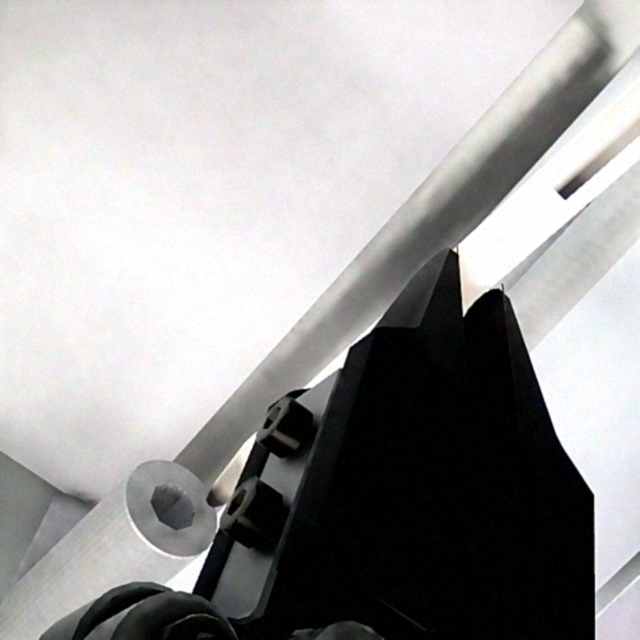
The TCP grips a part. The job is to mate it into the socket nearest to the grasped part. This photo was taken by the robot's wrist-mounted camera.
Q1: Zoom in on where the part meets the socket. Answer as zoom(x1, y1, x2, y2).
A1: zoom(100, 420, 280, 600)
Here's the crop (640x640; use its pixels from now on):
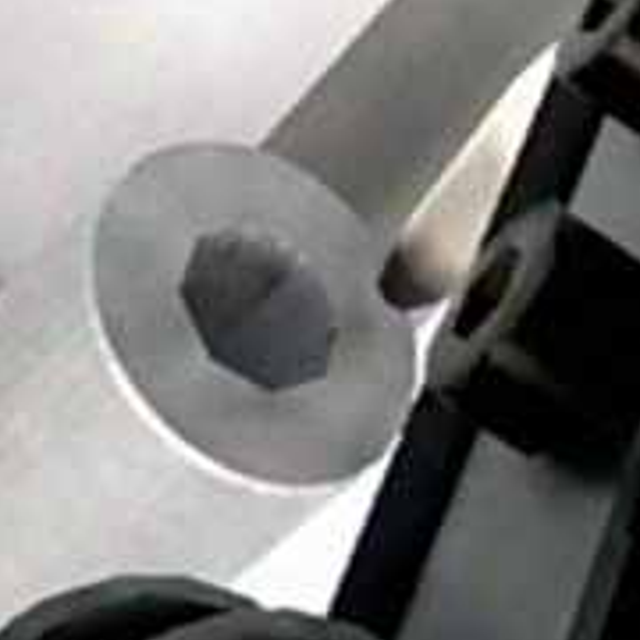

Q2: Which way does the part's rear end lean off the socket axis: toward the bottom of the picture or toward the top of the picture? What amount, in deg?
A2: Up, 0.9°

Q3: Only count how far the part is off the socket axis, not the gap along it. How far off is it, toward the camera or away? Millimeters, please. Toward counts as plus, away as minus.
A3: -7 mm

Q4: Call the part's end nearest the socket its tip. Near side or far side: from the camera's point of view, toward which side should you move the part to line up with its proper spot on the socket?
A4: Near side

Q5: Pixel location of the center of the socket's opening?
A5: [261, 306]

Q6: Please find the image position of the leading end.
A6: [398, 289]

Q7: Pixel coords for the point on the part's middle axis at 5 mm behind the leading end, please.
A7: [453, 240]

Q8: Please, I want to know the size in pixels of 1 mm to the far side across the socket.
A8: 14.5

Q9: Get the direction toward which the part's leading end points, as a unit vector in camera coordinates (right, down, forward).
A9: [-0.64, 0.63, 0.44]

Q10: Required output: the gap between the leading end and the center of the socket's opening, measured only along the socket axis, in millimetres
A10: 1 mm

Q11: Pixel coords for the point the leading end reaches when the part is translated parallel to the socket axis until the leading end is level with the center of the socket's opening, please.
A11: [382, 302]
